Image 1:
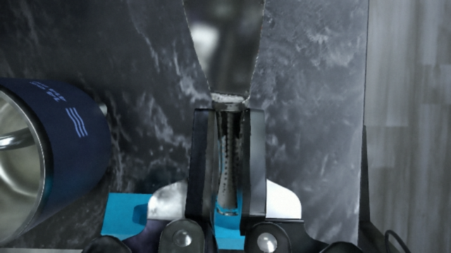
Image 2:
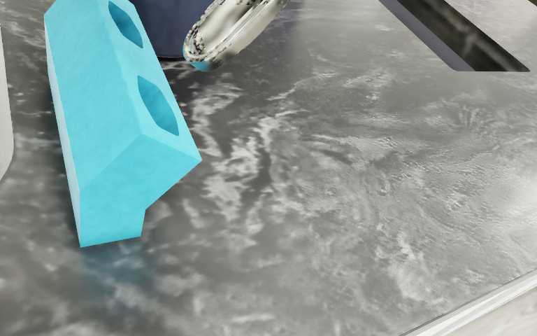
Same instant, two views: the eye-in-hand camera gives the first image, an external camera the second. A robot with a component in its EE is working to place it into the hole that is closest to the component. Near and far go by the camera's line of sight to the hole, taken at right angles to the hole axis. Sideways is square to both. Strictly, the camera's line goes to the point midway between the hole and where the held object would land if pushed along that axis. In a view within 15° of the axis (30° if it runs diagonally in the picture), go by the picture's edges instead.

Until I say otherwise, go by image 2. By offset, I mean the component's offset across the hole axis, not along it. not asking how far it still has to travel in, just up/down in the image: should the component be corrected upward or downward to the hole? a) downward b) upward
a
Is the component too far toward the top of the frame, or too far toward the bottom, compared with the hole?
Too far toward the top
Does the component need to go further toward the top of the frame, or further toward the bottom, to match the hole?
Further toward the bottom
